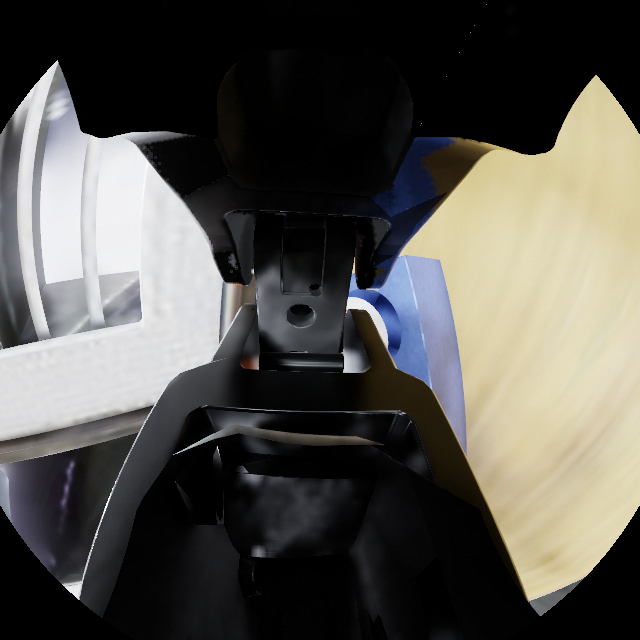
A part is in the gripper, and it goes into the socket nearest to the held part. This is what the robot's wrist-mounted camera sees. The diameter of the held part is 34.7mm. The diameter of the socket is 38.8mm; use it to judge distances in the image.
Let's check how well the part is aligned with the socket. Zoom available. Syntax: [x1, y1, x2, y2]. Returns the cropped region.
[300, 270, 460, 430]
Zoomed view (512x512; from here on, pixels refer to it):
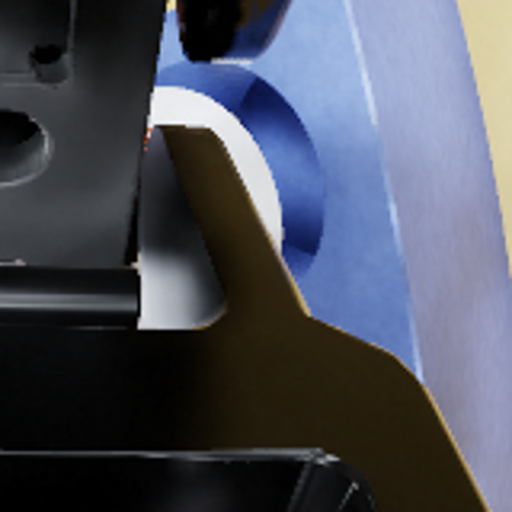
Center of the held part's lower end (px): (180, 213)
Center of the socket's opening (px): (207, 191)
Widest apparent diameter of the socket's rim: 263 px
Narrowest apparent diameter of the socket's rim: 209 px
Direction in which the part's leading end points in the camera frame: [0.76, -0.16, 0.63]
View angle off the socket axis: 38°
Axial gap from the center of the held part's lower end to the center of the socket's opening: 9.8 mm
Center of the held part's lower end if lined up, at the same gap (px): (166, 204)
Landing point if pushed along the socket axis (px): (220, 200)

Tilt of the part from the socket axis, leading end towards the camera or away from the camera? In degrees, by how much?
4° towards

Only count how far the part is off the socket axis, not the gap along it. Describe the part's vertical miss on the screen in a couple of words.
Too far down

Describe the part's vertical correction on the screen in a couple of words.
Move it up

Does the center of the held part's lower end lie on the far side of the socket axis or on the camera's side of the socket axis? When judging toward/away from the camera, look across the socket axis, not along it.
Camera's side

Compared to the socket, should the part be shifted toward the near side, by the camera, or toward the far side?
Toward the far side, 1.8 mm.
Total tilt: 4°
